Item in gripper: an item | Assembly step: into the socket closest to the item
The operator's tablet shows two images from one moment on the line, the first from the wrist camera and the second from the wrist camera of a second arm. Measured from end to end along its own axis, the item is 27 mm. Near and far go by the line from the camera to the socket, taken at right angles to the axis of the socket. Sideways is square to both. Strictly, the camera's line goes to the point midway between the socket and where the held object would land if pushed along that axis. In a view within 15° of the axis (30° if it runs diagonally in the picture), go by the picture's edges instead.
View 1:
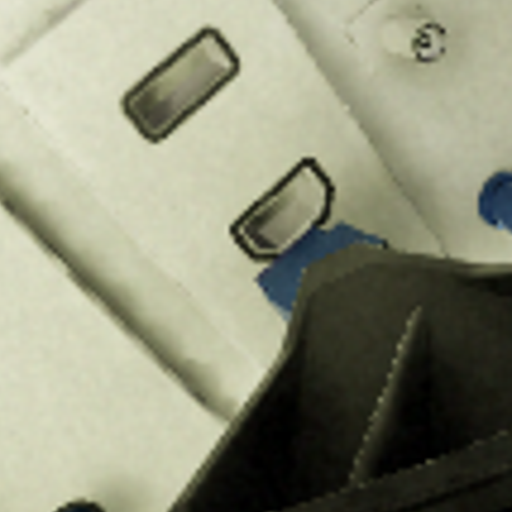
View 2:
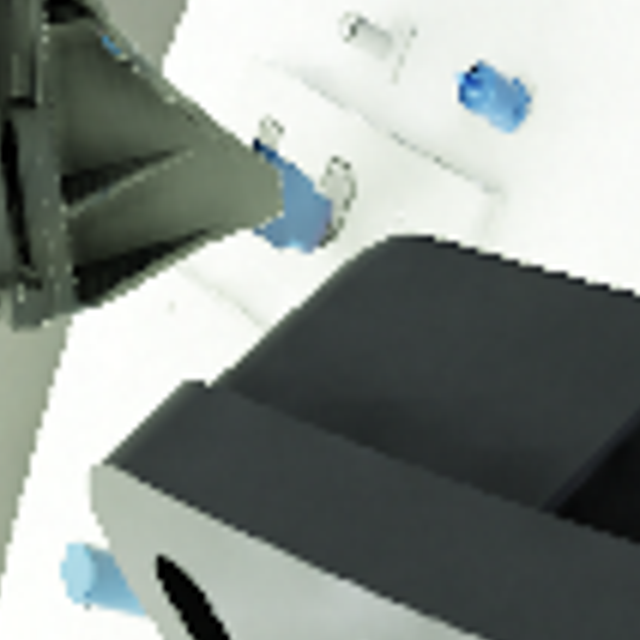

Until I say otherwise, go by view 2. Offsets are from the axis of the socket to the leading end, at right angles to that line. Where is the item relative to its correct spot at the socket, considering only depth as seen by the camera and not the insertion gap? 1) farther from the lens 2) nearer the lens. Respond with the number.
2
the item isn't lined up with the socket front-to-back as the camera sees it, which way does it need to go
back, away from the camera
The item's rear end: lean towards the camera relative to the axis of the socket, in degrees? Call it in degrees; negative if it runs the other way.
-3
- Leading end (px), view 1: (293, 265)
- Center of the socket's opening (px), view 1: (287, 216)
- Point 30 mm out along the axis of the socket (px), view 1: (359, 267)
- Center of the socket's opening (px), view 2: (330, 204)
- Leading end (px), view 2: (316, 225)
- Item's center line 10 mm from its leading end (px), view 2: (291, 209)
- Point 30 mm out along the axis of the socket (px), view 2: (253, 165)
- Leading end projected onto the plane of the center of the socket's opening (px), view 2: (334, 233)
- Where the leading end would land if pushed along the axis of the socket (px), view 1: (279, 253)
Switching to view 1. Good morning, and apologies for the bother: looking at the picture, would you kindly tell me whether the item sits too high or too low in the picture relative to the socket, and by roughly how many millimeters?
Too low, by 7.3 mm
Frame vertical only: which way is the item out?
Toward the bottom
